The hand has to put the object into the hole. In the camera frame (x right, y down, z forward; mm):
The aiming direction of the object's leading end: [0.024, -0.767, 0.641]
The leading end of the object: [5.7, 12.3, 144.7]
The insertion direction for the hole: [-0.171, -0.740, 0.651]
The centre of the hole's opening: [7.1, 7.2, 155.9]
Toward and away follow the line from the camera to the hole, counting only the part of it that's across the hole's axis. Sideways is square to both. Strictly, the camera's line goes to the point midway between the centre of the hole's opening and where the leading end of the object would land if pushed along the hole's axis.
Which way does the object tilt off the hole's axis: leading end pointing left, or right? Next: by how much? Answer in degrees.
right, 11°

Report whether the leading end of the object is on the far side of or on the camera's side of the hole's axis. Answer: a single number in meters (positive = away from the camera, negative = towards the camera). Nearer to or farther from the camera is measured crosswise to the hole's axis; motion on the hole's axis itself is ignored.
-0.006

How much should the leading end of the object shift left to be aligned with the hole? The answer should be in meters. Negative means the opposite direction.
-0.002
